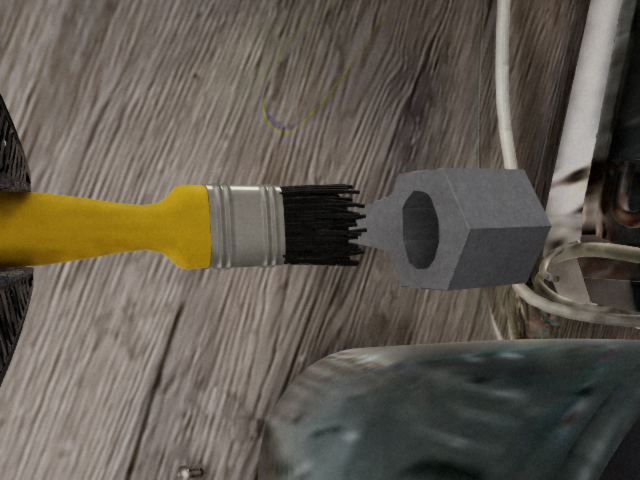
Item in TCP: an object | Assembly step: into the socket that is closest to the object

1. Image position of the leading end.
(353, 224)
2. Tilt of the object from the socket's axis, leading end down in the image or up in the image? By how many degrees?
0.7° down
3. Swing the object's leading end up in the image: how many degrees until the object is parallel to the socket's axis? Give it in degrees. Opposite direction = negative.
0.7
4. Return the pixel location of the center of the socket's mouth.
(420, 229)
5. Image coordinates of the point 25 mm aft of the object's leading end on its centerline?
(293, 225)
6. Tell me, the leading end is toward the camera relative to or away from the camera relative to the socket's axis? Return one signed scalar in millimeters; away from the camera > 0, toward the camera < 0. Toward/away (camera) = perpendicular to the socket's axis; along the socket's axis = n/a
0.3
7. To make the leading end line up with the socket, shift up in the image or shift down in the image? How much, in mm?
2.7 mm down
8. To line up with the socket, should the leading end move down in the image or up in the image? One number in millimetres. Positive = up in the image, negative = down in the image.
-2.7
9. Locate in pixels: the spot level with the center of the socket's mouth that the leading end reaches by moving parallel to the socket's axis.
(419, 222)
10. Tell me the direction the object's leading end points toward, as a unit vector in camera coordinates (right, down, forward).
[0.83, -0.02, 0.56]
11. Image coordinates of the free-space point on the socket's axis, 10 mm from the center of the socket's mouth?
(399, 230)
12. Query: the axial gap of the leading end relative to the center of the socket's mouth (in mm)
30.2
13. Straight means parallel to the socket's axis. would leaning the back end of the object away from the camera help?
yes
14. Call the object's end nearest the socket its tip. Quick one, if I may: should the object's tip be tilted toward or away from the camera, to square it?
Toward
